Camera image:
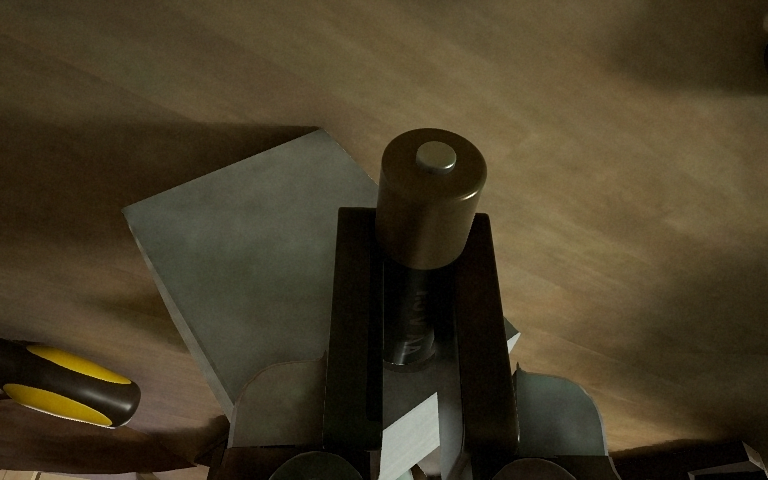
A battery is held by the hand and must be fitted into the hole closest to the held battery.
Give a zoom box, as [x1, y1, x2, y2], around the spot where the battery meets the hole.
[270, 160, 530, 420]
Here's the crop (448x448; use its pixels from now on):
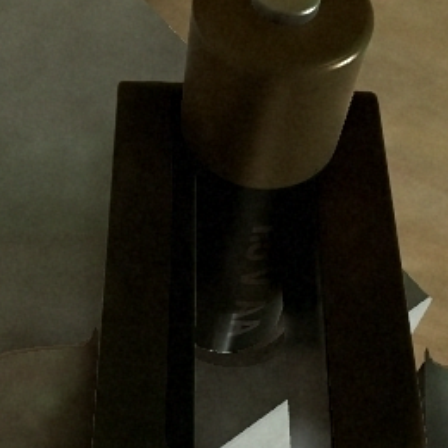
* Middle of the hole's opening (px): (230, 292)
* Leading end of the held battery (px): (221, 301)
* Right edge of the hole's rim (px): (294, 306)
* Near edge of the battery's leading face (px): (209, 355)
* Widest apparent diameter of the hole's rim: 132 px
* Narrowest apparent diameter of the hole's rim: 115 px
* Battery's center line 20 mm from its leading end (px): (240, 209)
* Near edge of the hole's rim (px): (217, 351)
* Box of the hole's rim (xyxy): [165, 236, 295, 353]
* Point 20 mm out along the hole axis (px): (251, 198)
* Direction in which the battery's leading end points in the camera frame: [-0.08, 0.61, 0.79]
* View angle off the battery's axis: 28°
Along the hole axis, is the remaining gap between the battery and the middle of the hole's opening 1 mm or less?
Yes
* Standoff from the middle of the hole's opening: 1 mm
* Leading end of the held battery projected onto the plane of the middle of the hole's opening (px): (220, 304)
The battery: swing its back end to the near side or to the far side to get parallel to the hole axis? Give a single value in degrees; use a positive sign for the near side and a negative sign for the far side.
-1
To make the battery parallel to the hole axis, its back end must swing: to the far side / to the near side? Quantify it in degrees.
Far side, 1°
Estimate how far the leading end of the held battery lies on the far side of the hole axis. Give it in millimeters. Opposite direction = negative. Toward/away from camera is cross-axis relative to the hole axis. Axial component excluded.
-2
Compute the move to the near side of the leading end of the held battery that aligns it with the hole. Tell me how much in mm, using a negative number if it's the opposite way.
-2
